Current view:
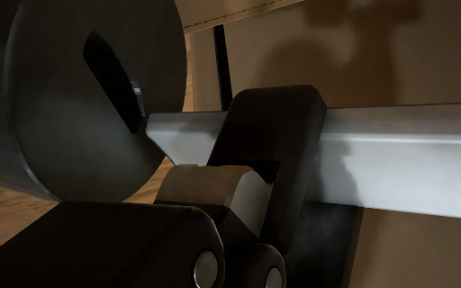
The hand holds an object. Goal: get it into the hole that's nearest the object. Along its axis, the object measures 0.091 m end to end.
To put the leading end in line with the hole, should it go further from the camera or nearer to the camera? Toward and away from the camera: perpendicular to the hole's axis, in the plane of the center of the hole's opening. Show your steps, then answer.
Leading end at (173, 150), hole at (119, 82)
Gap along the axis ≈ 5.7 mm
Pushed straight in, it lands at (157, 147)
Its miss has a component of 48.1 px further from the camera
Scale that way ≈ 2.07 px/mm
Offset = 48.1 / 2.07 = 23.2 mm
=> Nearer
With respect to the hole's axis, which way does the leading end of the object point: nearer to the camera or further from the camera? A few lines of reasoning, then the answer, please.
If it were straight, the object would be seen about 58° from end-on
It's seen about 47° from end-on
Its tail end leans 58 - 47 = 11° nearer to the camera, so its leading end points further from the camera
=> Further
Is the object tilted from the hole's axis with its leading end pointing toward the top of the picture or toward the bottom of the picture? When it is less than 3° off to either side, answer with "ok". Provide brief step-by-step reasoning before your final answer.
Leading end at (173, 150)
50 mm back along its center line: (323, 156)
If it were straight, that would be at (332, 182)
The difference has a component of 24.8 px toward the top of the picture
At about 3.92 px/mm, that's 24.8 / 3.92 = 6.3 mm
Its tail end leans asin(6.3 / 50) = 7° that way, so its leading end points toward the bottom of the picture
=> Down
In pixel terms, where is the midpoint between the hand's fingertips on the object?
(308, 144)
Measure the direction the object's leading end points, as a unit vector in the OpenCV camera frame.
[-0.81, -0.02, 0.58]
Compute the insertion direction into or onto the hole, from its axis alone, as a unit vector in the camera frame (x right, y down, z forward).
[-0.89, -0.16, 0.42]
